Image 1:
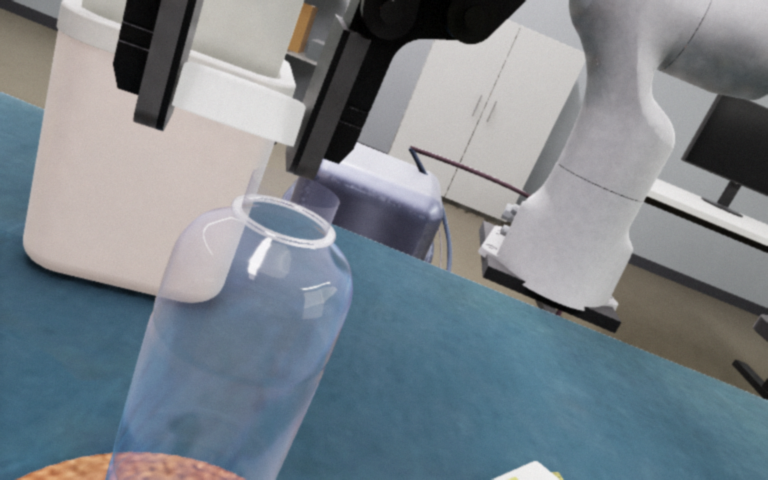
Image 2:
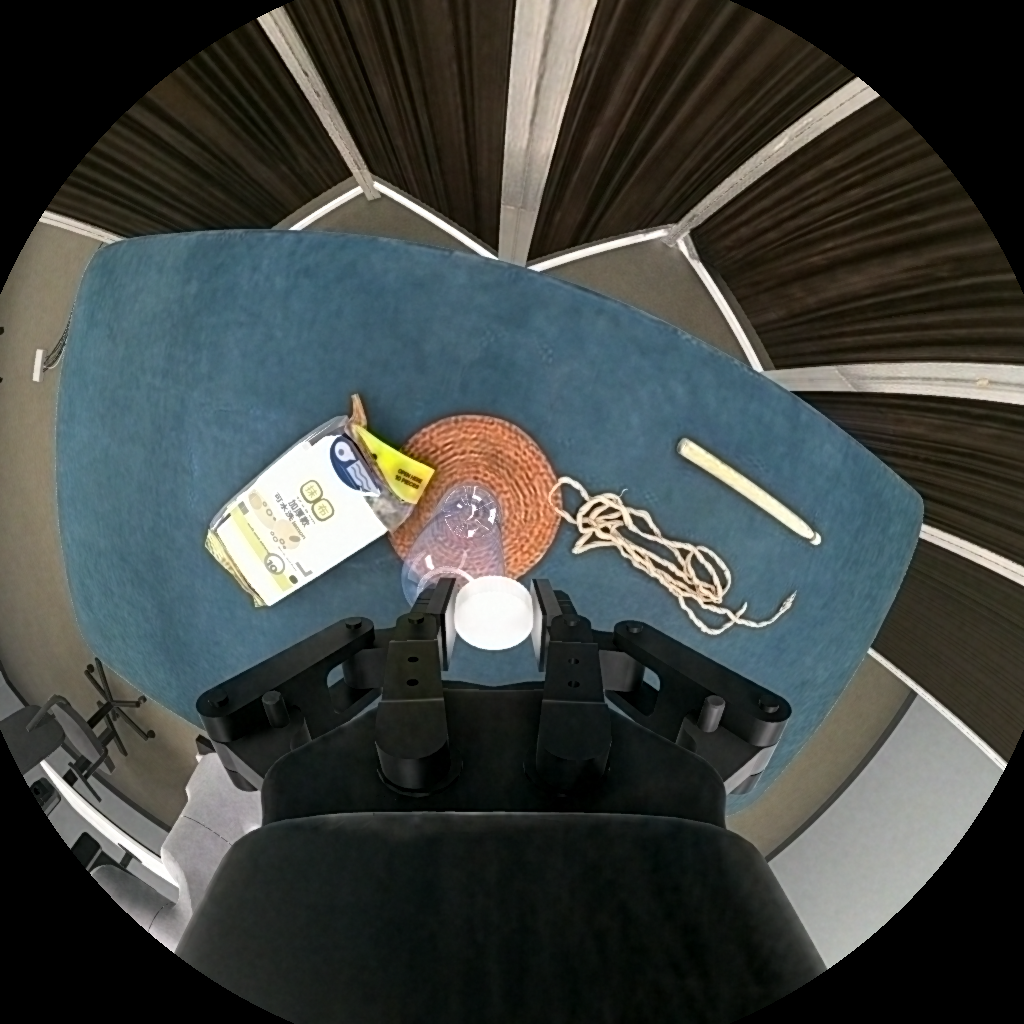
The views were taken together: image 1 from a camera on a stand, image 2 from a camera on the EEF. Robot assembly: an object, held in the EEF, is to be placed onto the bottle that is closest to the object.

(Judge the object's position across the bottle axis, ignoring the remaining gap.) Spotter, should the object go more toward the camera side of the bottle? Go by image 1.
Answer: No

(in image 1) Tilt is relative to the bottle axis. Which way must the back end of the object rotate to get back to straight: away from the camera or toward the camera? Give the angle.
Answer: Toward the camera, 12°

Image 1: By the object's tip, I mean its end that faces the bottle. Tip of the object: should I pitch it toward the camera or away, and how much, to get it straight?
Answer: Away, 12°

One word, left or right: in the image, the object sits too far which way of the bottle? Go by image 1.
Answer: left

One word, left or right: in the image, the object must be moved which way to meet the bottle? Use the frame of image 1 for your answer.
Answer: right
